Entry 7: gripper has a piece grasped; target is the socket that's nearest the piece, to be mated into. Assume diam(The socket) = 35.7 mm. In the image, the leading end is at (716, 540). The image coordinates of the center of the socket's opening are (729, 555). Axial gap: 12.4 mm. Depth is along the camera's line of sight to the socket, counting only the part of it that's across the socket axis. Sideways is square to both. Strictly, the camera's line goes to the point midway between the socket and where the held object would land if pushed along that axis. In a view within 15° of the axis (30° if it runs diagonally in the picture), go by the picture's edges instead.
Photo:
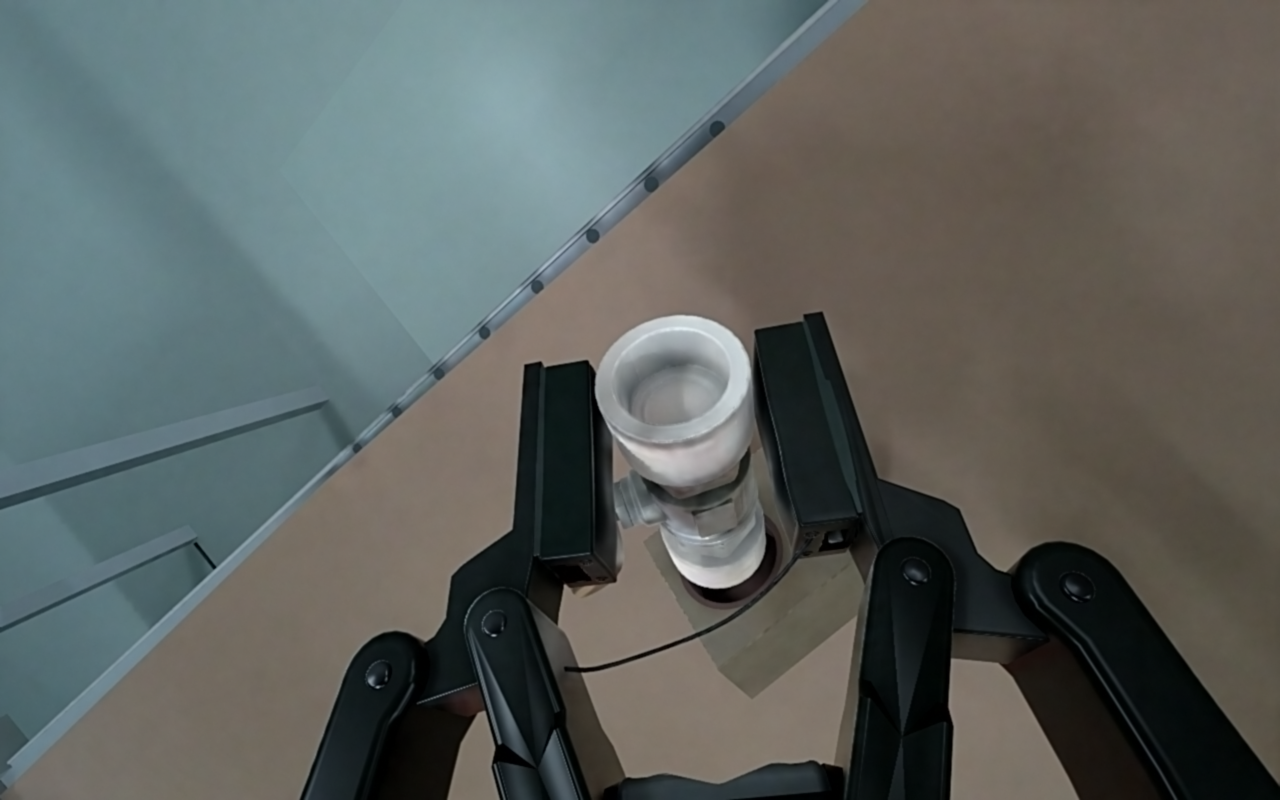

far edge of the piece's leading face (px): (689, 504)
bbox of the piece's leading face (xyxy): [669, 496, 765, 588]
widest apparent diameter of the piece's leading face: 96 px
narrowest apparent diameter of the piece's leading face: 92 px
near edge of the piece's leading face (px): (746, 579)
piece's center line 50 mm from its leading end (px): (699, 477)
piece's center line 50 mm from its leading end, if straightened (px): (650, 461)
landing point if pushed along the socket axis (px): (730, 556)
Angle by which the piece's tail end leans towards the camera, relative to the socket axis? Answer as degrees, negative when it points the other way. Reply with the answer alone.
17
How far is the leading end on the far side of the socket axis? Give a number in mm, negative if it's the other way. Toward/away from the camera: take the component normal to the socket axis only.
-1
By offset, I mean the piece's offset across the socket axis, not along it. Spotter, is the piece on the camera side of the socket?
Yes
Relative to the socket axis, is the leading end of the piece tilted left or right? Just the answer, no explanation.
left
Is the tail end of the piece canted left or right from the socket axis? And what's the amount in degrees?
right, 9 degrees
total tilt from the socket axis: 19 degrees
